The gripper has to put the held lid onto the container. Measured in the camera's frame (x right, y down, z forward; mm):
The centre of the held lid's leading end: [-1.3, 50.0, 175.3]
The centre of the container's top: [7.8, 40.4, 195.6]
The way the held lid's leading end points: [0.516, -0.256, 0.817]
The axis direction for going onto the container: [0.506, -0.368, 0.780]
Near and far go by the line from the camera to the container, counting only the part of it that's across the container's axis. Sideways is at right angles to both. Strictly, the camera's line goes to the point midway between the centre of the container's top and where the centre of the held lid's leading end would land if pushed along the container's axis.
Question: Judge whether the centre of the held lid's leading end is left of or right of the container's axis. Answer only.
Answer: right

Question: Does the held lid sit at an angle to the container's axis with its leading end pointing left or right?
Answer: right

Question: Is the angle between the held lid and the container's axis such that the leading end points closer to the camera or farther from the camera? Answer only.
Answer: farther
